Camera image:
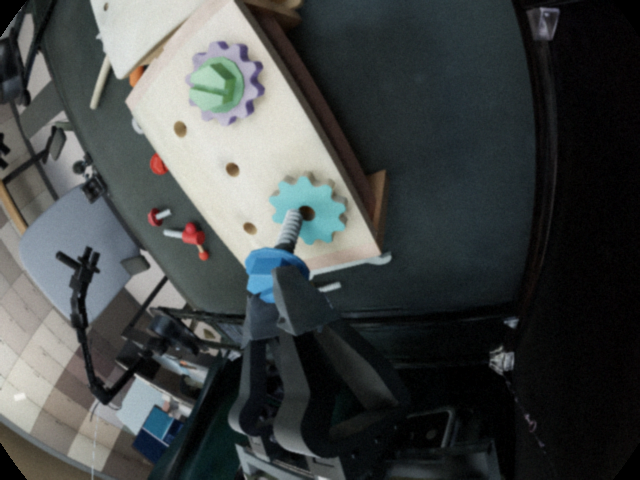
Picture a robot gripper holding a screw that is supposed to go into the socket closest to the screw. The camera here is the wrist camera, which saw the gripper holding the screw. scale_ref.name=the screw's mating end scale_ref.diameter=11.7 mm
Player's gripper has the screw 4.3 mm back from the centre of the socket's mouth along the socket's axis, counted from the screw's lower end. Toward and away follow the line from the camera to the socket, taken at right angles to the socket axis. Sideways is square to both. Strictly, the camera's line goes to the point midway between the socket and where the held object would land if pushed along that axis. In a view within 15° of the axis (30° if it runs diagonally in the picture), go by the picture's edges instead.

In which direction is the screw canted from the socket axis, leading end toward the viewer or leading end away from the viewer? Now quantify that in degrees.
toward, 1°
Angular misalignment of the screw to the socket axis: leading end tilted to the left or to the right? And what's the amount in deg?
left, 8°
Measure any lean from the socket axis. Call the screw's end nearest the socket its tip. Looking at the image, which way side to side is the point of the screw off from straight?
Left
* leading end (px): x=294, y=214
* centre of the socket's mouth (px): x=306, y=213
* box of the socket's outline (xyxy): [297, 205, 315, 221]
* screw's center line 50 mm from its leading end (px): x=274, y=276
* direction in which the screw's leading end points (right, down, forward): [0.14, -0.70, 0.70]
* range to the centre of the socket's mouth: 16.9 cm
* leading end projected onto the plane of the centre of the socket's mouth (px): x=296, y=211
